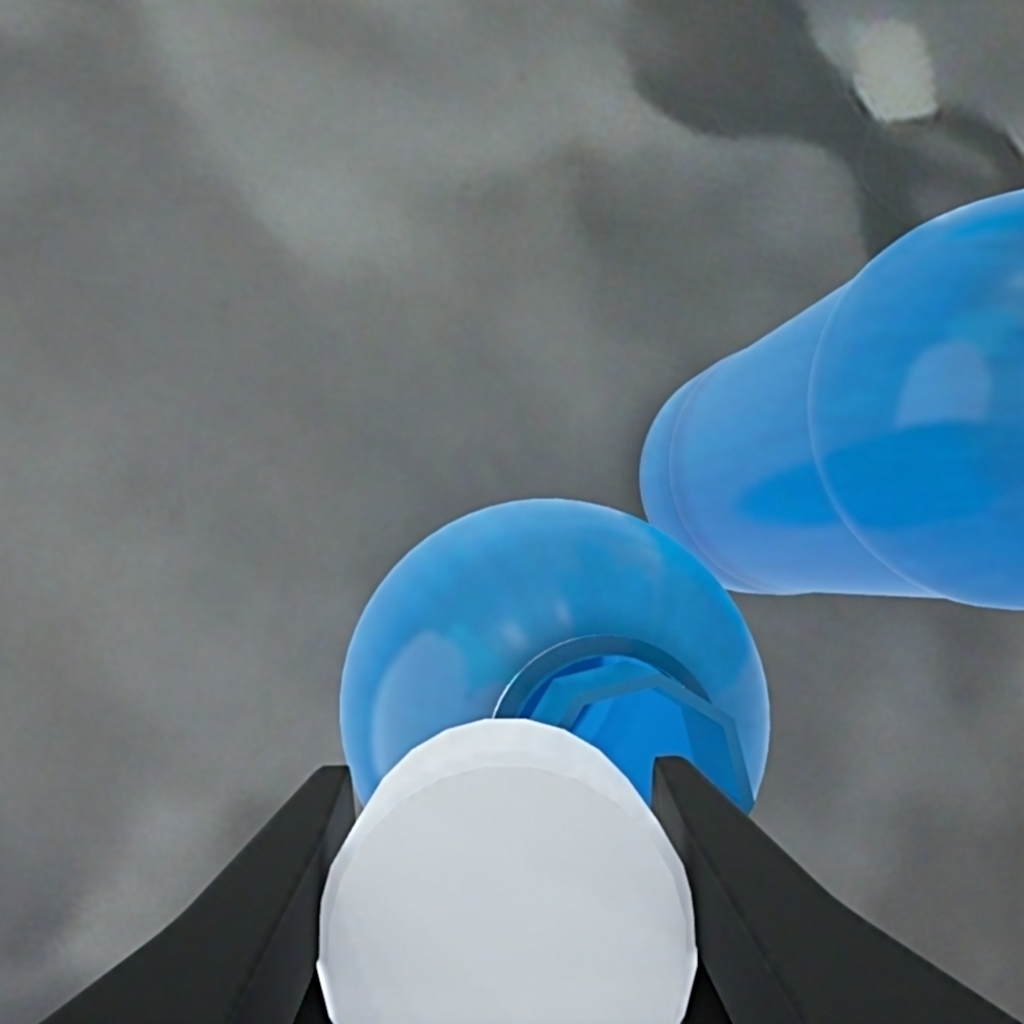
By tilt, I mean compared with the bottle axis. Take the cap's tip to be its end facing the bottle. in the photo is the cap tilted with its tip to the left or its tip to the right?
right
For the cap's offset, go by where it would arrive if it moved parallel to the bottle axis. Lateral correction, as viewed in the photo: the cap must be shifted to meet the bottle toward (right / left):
Right
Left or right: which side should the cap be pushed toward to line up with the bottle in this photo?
right
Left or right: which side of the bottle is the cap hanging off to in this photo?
left
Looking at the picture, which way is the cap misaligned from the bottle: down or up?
Down
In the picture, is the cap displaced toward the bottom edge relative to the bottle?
Yes
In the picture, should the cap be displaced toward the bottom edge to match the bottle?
No
